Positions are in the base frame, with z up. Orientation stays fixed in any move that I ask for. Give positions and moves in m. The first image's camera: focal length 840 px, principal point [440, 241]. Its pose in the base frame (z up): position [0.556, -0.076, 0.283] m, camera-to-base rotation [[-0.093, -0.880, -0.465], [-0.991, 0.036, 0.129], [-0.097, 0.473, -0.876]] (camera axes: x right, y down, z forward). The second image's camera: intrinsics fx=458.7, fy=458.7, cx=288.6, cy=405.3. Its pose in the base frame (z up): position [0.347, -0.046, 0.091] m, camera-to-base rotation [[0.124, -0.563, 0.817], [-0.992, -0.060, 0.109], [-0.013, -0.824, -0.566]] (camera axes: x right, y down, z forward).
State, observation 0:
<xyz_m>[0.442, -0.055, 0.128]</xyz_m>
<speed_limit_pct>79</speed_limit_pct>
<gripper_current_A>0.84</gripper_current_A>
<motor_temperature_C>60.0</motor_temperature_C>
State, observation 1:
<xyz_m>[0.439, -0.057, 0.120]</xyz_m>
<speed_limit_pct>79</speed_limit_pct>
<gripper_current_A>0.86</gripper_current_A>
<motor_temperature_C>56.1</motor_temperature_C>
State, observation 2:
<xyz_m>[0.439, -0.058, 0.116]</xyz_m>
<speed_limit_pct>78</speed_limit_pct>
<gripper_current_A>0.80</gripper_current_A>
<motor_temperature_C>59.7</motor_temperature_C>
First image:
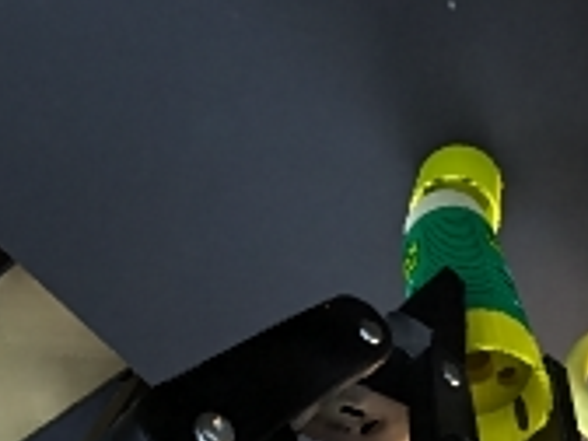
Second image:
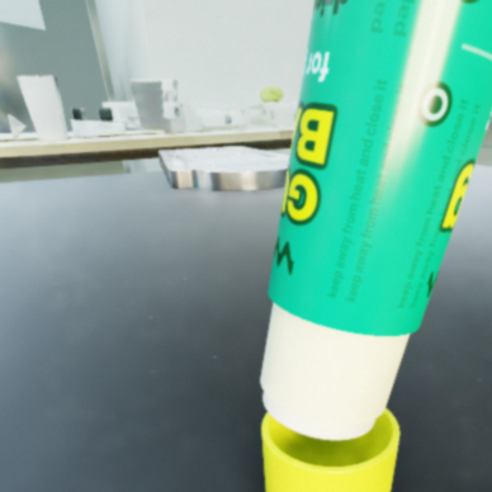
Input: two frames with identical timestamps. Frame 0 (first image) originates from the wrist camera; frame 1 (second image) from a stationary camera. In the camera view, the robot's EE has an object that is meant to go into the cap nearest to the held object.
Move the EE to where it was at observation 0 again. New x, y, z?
[0.442, -0.055, 0.128]
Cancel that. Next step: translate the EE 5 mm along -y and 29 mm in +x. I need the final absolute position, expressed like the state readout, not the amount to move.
[0.468, -0.063, 0.116]
